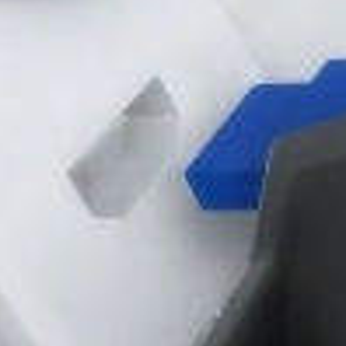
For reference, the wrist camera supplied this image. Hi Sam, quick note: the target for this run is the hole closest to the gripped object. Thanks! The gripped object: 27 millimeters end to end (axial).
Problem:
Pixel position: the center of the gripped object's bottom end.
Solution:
[233, 155]

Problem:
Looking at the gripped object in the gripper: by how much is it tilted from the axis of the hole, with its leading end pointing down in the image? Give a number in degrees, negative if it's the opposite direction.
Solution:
2

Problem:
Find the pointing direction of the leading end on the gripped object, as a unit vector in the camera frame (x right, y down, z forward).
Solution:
[-0.78, 0.11, 0.61]

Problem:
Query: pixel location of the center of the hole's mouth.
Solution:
[133, 154]

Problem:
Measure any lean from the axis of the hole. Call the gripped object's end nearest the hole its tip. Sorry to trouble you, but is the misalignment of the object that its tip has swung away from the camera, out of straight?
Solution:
No

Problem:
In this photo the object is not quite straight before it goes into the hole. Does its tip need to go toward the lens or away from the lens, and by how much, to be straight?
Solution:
Away from the lens, 5°

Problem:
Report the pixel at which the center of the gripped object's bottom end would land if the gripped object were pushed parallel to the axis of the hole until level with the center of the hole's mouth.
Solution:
[166, 154]

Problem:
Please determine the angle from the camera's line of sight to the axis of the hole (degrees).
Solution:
43

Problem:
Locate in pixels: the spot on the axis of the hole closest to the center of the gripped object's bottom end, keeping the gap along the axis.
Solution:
[201, 155]

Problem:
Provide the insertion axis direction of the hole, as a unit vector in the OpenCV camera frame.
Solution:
[-0.73, 0.10, 0.68]

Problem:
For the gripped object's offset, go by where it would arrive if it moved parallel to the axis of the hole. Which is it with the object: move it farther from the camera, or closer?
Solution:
Move it closer to the camera, 5.5 mm.
